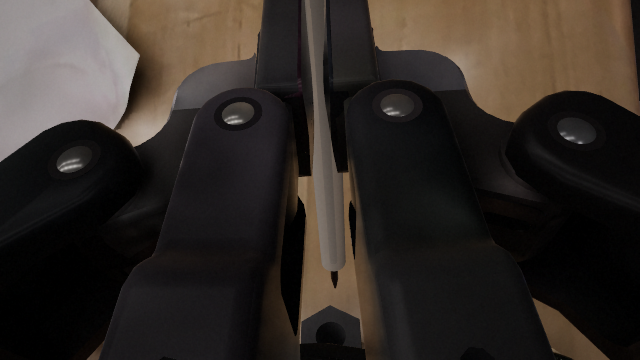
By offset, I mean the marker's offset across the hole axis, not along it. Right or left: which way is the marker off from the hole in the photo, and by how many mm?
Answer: Right, 3.9 mm
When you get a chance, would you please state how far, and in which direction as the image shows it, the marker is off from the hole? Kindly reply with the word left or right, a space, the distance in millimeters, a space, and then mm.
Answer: right 3.9 mm
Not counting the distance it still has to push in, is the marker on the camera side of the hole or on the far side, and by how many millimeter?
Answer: On the far side, 1.7 mm.
